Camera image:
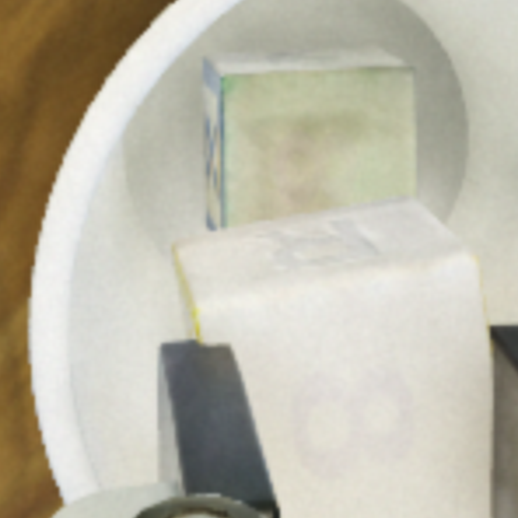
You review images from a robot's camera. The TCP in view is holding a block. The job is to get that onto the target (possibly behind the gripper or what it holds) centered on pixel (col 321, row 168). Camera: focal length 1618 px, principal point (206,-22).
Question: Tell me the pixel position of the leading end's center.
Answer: (311,333)

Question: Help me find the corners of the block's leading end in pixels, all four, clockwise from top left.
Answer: (168,236), (414,191), (449,428), (208,475)

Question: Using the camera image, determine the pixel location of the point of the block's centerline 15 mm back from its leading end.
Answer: (334,375)

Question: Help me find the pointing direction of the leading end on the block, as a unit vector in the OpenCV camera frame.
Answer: [-0.10, -0.09, 0.99]

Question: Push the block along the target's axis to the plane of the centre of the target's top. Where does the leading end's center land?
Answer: (252,231)

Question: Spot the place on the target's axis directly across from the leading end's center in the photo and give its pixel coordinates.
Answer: (399,253)

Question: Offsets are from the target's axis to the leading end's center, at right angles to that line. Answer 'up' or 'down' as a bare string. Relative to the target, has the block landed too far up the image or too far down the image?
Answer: down

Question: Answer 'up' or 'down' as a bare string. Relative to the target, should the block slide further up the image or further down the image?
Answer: up

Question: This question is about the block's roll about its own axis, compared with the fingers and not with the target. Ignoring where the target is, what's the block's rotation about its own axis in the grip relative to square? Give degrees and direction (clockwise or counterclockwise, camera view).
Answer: 8° counterclockwise

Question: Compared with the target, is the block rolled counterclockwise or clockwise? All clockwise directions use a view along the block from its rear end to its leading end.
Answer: Counterclockwise
